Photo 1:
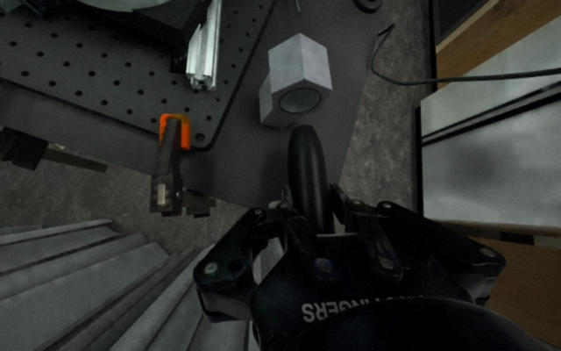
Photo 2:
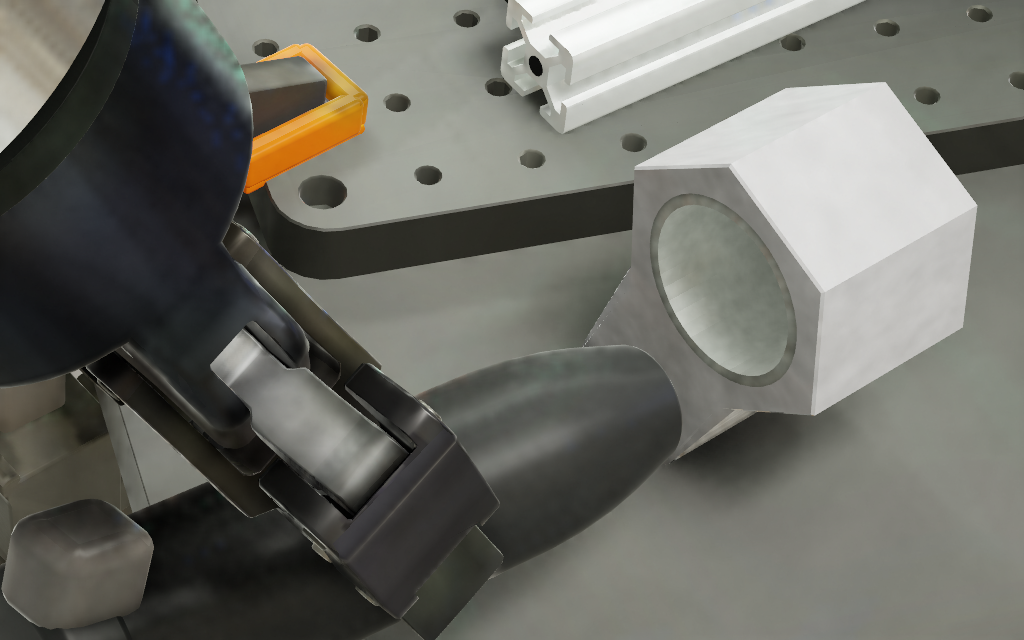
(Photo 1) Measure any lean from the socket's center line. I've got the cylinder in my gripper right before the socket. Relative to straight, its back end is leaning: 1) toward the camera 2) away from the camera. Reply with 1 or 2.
1
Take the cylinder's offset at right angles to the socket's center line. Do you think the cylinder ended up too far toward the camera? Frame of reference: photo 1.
No
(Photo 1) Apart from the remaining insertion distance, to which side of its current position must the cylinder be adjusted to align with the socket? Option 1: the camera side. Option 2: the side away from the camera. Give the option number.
1
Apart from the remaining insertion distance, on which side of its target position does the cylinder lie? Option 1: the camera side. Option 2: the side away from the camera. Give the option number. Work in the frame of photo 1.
2
